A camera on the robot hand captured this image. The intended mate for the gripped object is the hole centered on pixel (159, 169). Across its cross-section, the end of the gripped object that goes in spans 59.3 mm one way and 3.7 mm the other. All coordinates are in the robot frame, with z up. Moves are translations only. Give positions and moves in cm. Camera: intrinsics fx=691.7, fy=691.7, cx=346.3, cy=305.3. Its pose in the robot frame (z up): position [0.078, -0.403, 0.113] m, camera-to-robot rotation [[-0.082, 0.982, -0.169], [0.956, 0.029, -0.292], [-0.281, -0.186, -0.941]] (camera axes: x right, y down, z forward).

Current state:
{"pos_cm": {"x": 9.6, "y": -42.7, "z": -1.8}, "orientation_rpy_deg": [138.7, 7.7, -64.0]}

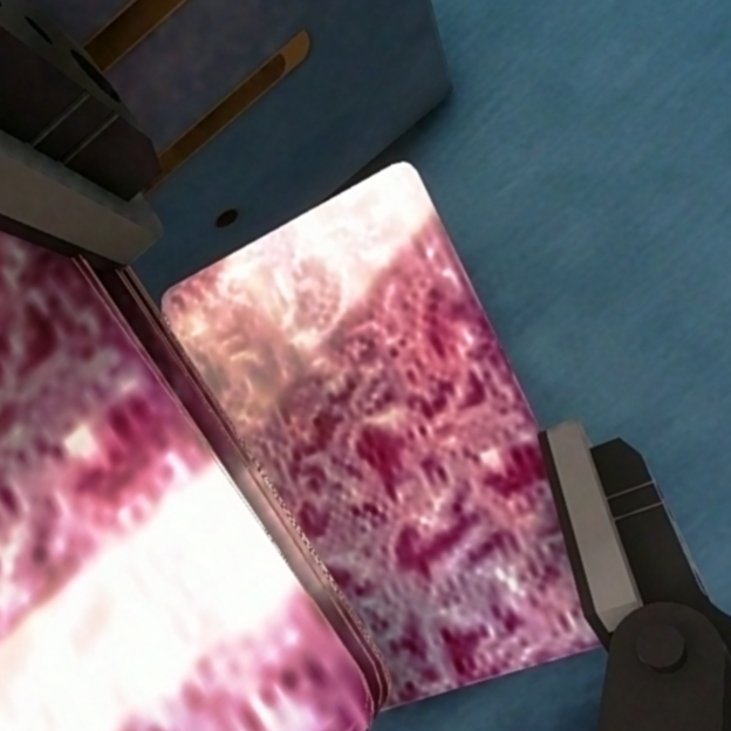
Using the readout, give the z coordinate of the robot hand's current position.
-1.8
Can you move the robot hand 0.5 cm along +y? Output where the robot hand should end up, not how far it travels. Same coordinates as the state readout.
{"x": 9.6, "y": -42.2, "z": -1.8}
